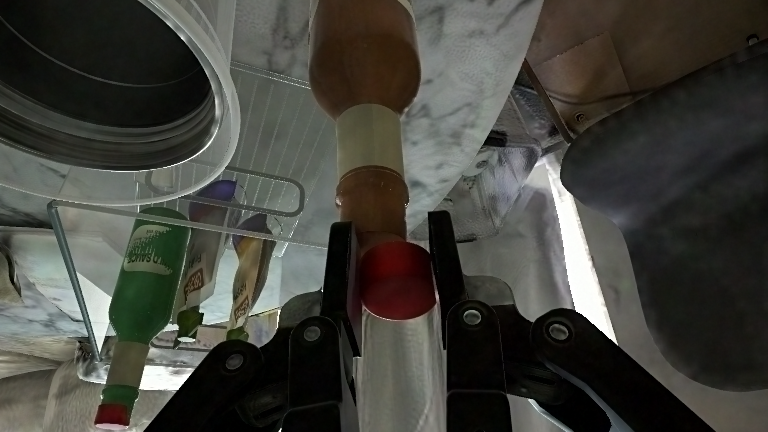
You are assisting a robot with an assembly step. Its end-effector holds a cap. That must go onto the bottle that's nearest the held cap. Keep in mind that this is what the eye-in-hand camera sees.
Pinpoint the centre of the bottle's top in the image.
(374, 248)

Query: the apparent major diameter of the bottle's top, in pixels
67

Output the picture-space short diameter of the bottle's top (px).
33

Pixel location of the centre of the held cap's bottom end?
(396, 267)

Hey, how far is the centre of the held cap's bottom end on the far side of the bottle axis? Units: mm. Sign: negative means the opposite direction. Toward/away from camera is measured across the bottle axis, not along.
-2.5

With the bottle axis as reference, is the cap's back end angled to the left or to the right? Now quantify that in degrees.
1 degree left

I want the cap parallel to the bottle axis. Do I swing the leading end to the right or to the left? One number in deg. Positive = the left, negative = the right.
1

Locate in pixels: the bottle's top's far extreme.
(375, 264)

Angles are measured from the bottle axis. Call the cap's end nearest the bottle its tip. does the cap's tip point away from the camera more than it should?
yes

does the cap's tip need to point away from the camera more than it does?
no

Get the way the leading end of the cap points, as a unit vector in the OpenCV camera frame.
[-0.01, -0.71, 0.70]

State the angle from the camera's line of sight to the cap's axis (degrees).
51

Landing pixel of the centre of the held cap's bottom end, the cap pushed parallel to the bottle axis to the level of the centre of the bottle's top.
(395, 244)

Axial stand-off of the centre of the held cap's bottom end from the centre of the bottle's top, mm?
8.5 mm

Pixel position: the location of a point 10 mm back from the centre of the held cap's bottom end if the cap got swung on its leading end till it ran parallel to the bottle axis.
(398, 296)
